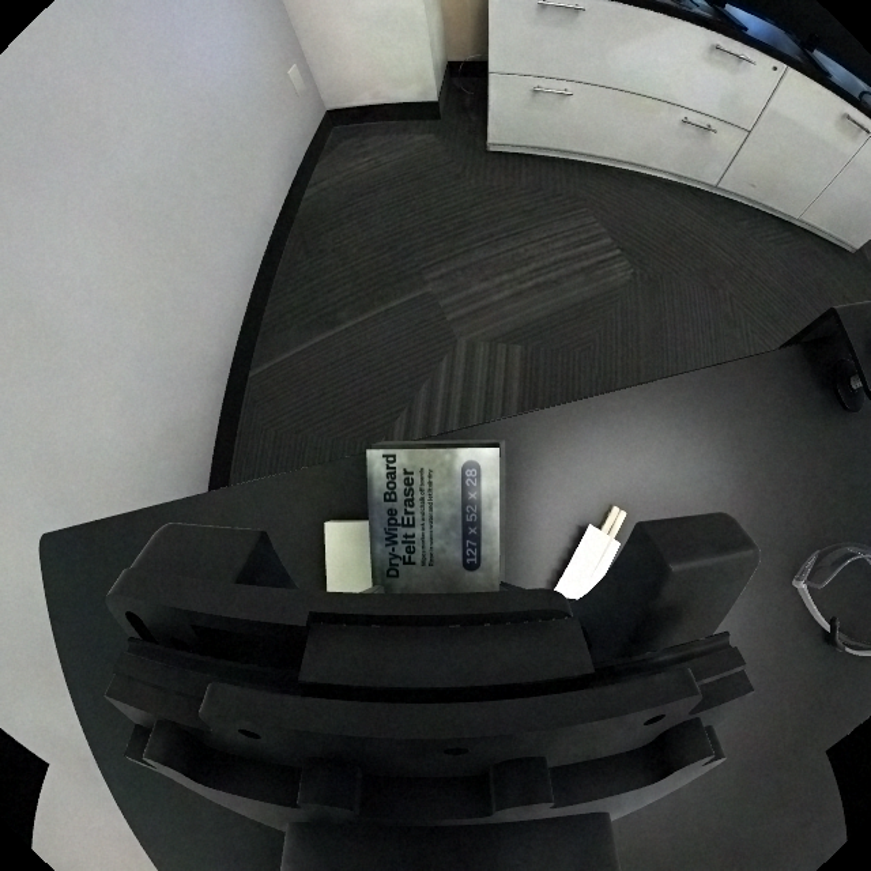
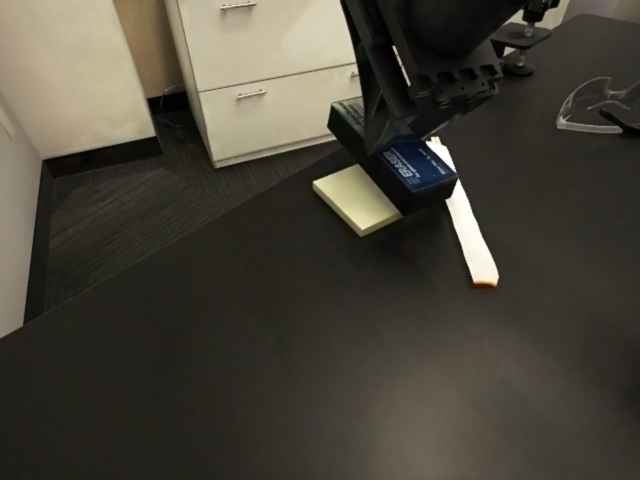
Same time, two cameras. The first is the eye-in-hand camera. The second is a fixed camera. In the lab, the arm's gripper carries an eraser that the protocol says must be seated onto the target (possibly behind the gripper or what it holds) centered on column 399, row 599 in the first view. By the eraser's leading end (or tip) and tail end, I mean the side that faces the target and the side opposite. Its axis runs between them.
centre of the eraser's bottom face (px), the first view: [445, 580]
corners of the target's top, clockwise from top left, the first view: [323, 521], [475, 518], [479, 672], [331, 665]
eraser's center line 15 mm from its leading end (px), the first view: [445, 592]
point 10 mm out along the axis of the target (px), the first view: [395, 603]
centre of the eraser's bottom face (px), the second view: [385, 160]
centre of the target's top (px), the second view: [371, 188]
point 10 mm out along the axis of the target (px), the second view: [371, 179]
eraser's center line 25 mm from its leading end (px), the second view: [392, 139]
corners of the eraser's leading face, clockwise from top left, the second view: [326, 127], [371, 115], [451, 198], [403, 217]
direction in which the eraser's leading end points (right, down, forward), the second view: [-0.11, 0.61, 0.78]
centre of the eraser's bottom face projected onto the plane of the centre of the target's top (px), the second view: [384, 173]
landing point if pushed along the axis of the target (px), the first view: [448, 575]
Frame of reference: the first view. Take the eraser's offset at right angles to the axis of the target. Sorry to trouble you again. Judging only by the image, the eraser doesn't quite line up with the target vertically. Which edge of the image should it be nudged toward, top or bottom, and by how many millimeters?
Bottom, 12.8 mm
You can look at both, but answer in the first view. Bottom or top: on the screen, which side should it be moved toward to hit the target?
bottom
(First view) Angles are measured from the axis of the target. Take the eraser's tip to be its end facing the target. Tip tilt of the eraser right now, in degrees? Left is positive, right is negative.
+4°
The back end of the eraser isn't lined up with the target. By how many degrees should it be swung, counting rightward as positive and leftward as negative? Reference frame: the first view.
-4°
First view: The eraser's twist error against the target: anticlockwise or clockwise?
The twist error is clockwise.
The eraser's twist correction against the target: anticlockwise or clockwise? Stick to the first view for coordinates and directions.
The twist correction is anticlockwise.
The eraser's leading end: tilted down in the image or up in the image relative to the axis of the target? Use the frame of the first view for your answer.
up
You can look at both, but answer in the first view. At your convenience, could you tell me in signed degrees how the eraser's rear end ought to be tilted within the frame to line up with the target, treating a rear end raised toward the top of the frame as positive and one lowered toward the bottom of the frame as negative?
+10°
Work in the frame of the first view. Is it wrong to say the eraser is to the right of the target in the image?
No
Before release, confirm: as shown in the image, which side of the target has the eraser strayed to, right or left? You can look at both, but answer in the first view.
Right
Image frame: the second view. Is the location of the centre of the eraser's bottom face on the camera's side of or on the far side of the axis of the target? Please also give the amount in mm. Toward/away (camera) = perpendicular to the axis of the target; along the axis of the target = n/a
far side, 25.1 mm
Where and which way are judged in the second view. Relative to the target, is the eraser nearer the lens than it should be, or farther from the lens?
Farther
